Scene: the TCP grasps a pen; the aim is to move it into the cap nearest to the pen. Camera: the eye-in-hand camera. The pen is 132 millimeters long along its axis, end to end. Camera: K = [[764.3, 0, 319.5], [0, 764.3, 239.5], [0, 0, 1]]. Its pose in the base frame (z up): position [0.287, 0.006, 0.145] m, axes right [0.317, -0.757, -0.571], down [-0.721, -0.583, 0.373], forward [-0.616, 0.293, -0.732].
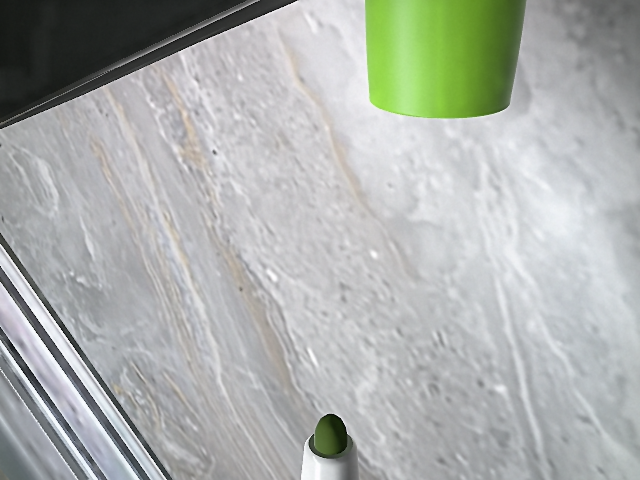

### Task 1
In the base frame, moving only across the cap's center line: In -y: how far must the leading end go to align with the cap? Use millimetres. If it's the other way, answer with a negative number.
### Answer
1
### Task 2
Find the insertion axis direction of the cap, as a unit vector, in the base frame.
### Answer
[0.91, 0.42, -0.04]
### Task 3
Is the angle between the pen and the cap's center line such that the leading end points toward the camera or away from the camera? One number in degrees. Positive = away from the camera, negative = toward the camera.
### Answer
-2.3
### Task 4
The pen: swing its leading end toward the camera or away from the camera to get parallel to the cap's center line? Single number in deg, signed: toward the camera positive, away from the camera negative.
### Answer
-2.3
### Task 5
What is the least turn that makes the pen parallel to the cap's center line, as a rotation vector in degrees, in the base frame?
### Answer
[-1, 2, 2]
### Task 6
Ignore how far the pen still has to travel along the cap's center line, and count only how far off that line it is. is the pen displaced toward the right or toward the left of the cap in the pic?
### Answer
toward the left
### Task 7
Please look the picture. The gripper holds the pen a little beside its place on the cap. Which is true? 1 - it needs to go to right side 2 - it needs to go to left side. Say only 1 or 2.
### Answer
1
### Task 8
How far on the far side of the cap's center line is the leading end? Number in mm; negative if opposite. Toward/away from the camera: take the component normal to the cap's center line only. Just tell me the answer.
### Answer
-12
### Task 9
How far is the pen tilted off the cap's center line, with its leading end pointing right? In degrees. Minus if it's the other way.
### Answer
0.7
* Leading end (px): (330, 416)
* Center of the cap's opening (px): (438, 100)
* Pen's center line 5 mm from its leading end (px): (330, 466)
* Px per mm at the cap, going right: 12.9
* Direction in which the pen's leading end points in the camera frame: [0.00, -0.90, -0.44]
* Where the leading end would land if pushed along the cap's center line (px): (330, 143)
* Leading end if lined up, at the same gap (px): (425, 337)
